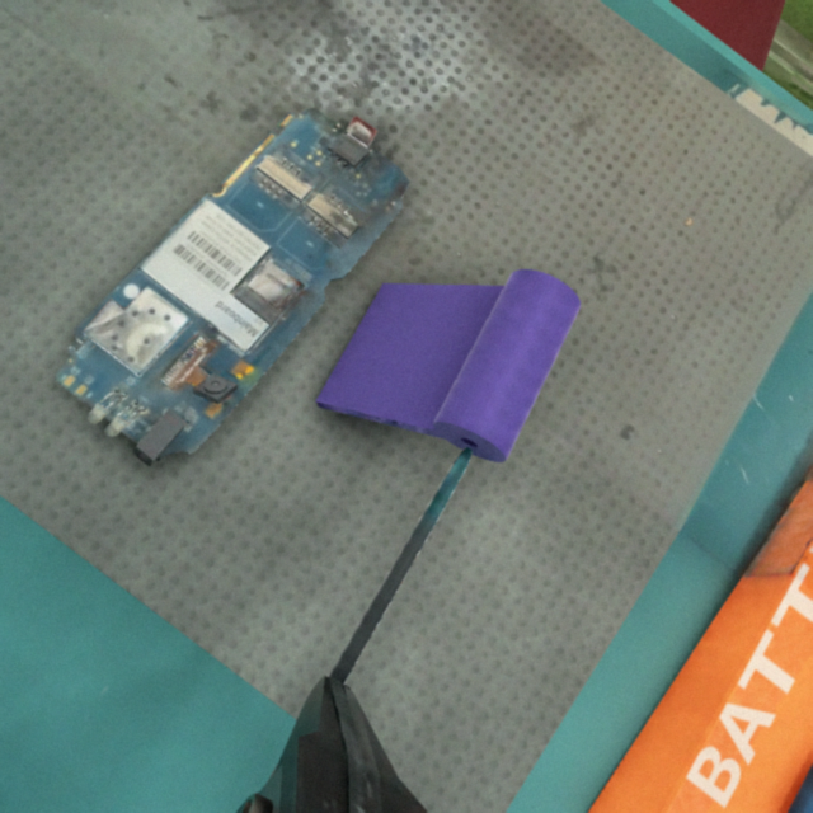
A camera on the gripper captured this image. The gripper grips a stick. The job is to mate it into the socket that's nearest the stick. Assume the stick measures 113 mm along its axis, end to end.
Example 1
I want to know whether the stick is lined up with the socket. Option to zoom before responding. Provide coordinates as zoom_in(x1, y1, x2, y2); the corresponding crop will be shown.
zoom_in(380, 410, 540, 570)
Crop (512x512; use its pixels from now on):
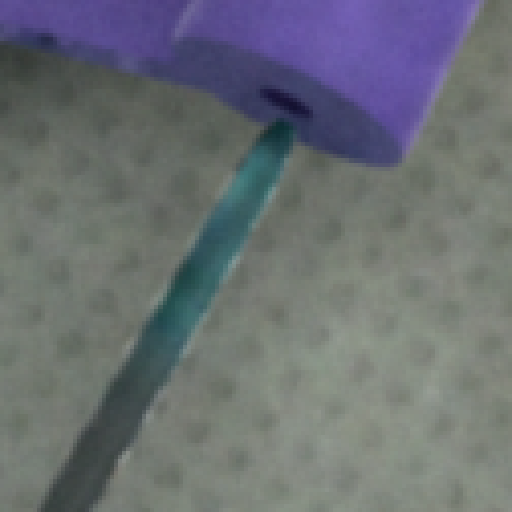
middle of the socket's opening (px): (286, 102)
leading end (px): (285, 125)
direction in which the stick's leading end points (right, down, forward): [0.50, -0.80, 0.33]
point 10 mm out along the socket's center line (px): (226, 220)
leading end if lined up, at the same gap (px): (282, 109)
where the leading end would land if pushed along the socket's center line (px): (289, 118)

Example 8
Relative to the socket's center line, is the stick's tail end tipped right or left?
left

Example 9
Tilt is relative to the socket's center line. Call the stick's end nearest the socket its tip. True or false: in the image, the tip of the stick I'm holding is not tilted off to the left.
True

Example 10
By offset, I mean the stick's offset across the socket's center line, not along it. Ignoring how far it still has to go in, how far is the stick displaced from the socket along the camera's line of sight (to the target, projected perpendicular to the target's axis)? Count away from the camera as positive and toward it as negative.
+3.8 mm

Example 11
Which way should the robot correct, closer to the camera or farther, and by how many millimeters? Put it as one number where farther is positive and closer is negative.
-3.8 mm

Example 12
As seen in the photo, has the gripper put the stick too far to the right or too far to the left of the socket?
It has put it too far to the right.

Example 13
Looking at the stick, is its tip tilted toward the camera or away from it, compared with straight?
away

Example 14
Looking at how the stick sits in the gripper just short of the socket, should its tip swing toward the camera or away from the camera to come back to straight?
Its tip should swing 4.5° toward the camera.
